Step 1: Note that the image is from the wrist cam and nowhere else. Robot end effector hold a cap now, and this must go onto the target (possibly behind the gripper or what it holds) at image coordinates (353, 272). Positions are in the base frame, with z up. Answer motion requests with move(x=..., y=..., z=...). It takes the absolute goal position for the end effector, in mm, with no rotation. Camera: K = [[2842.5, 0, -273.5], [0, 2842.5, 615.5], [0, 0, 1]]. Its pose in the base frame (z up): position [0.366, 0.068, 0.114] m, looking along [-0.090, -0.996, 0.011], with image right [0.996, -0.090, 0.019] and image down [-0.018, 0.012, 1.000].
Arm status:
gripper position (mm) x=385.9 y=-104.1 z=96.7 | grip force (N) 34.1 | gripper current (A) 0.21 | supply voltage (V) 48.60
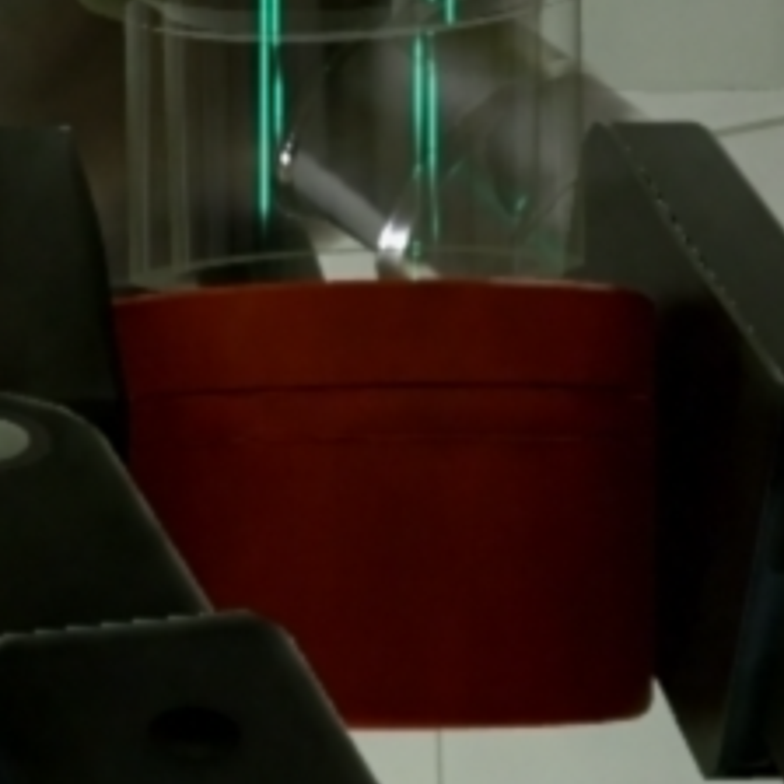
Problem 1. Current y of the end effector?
-104.1 mm
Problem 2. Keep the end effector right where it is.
move(x=385.9, y=-104.1, z=96.7)
